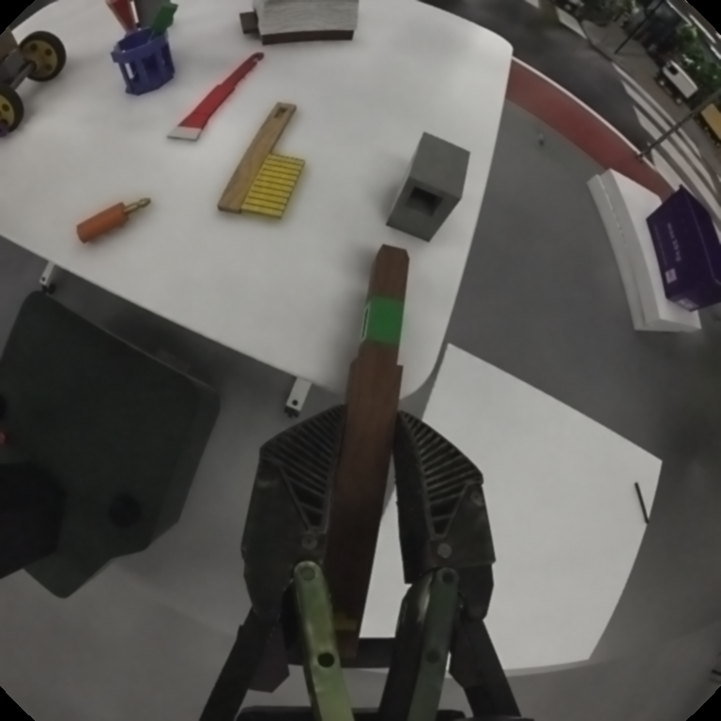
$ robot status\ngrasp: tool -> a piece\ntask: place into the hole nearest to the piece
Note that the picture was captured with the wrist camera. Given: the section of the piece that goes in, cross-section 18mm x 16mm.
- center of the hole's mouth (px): (423, 202)
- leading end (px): (391, 252)
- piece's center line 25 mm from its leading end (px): (385, 295)
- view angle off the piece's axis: 60°
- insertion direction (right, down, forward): [0.29, -0.93, 0.22]
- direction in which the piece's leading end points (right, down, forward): [0.15, -0.97, 0.20]
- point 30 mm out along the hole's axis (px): (411, 243)
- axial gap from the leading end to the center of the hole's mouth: 34 mm
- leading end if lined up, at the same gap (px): (409, 250)
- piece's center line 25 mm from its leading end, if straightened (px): (378, 293)
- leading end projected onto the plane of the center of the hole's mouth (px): (406, 206)
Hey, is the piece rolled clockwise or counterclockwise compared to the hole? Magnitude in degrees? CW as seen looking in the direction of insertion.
1° counterclockwise
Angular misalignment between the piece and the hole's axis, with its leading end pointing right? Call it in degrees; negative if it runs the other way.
-9
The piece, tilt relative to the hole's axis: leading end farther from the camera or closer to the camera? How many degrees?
2° closer
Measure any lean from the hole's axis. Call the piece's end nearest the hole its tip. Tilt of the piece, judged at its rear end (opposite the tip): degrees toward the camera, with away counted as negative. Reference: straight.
-2°
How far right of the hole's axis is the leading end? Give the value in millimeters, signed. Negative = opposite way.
-9
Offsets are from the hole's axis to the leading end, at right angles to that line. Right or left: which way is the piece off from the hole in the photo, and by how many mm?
Left, 9 mm
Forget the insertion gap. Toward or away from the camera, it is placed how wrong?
Too far away from the camera
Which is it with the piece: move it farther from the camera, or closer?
Move it closer to the camera, 8 mm.
